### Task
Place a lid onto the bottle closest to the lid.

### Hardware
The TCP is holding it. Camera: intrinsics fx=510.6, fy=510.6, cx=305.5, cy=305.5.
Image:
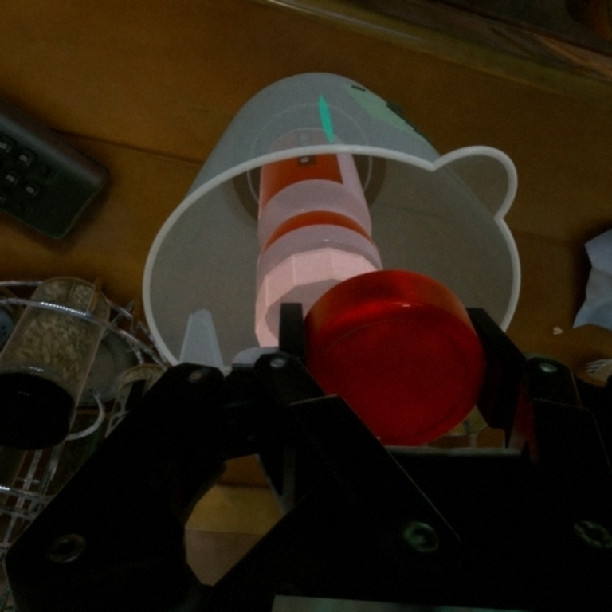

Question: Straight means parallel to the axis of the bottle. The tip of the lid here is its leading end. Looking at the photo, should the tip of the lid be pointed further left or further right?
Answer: It should be pointed further left.
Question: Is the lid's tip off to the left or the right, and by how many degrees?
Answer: The right, 2°
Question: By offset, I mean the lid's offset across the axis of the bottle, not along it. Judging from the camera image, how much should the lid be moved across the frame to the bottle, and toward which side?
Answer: 17.7 mm toward the left
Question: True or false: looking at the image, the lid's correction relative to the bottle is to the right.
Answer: False
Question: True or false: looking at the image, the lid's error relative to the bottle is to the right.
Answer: True
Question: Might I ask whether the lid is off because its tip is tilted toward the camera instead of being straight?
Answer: No
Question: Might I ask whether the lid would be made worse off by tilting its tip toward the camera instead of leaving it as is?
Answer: No
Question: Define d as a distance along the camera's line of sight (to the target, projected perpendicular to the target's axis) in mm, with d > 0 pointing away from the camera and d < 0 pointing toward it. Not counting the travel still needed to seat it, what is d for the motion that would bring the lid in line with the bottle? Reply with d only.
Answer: 1.9
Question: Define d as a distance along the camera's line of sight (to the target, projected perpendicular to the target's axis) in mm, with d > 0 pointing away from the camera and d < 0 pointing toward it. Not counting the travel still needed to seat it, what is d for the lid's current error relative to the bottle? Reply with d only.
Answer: -1.9
